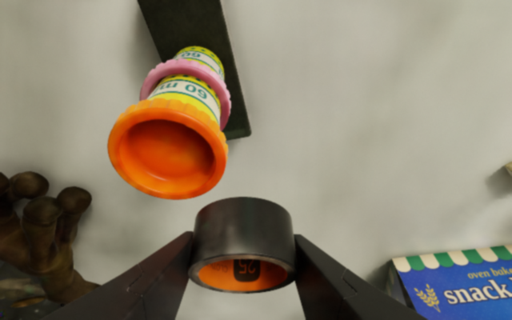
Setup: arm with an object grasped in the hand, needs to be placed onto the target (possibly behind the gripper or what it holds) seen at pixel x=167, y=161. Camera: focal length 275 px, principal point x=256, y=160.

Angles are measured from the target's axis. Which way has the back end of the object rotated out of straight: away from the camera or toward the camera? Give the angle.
Away from the camera, 9°
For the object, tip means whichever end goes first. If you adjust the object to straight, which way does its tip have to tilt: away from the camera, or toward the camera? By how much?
Away from the camera, 9 degrees
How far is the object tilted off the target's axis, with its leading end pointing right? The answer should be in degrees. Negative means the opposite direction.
0
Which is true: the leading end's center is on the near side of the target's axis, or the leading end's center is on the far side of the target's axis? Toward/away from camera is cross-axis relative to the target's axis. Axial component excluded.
Far side
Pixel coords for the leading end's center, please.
x=243, y=223
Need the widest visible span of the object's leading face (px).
97 px
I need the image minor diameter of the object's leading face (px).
48 px
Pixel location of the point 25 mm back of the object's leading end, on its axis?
x=242, y=276
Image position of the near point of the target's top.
x=168, y=110
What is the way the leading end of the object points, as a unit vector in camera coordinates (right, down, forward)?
[0.00, -0.74, 0.68]
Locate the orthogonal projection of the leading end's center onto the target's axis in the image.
x=163, y=173
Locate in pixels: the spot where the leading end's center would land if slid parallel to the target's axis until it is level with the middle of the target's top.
x=243, y=210
